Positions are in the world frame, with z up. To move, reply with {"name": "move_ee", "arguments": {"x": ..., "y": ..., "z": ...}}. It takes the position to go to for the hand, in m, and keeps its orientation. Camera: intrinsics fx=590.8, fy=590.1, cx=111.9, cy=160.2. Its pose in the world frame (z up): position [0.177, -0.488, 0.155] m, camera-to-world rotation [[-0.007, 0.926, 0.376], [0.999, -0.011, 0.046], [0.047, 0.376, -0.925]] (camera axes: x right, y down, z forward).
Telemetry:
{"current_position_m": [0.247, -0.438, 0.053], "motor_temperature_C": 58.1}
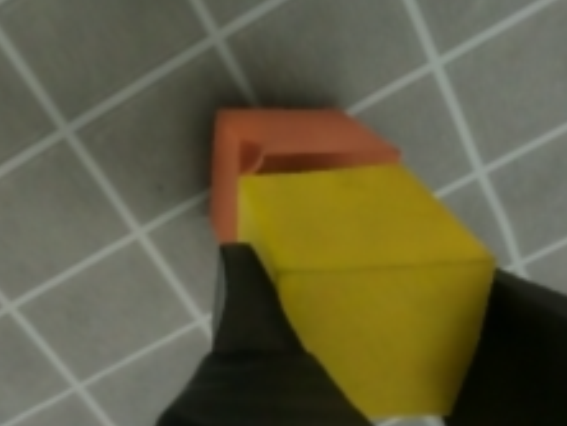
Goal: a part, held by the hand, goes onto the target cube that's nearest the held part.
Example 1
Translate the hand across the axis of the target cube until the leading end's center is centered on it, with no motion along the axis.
{"name": "move_ee", "arguments": {"x": 0.247, "y": -0.434, "z": 0.053}}

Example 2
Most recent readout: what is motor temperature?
58.1 C

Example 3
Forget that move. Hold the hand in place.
{"name": "move_ee", "arguments": {"x": 0.247, "y": -0.438, "z": 0.053}}
